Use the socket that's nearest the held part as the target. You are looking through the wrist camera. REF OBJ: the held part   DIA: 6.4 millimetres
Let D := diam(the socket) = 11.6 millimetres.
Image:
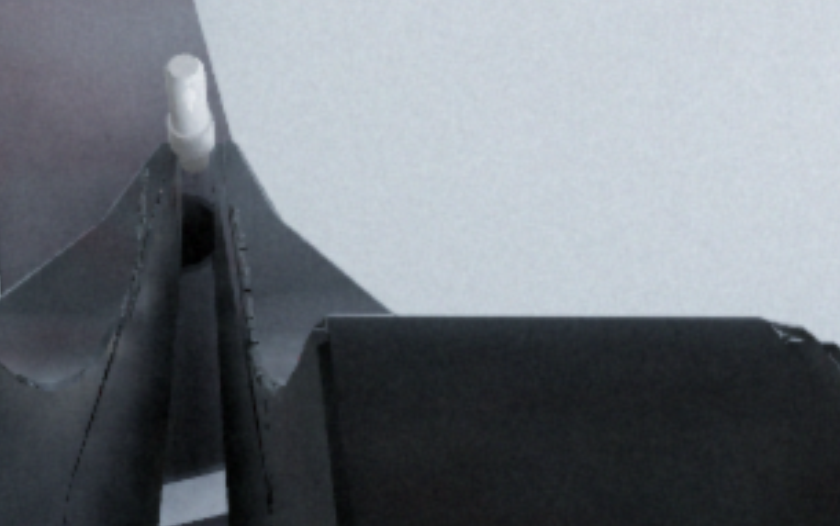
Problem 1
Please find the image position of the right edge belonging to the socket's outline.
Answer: [219, 227]
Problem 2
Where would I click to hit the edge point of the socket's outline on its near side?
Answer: [186, 266]
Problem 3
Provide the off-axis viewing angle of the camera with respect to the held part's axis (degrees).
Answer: 33°
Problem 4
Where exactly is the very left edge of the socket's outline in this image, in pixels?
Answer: [144, 238]
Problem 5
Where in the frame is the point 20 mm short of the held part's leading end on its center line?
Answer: [184, 75]
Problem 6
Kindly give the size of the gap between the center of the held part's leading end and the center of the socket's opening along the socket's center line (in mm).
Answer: 16 mm
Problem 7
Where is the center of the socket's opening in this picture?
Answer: [182, 232]
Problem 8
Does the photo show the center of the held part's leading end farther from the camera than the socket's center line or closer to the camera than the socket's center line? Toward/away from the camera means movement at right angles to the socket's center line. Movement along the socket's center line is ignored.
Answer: farther
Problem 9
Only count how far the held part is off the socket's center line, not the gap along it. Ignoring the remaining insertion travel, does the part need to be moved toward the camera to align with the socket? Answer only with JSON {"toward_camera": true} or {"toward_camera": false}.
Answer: {"toward_camera": true}
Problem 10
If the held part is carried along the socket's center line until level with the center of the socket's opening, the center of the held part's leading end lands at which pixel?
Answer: [201, 215]
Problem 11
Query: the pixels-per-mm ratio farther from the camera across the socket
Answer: 5.7
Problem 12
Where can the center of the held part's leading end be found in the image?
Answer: [194, 160]
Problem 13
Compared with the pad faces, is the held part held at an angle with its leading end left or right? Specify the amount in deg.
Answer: right, 2°
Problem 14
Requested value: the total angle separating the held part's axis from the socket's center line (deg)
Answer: 0°
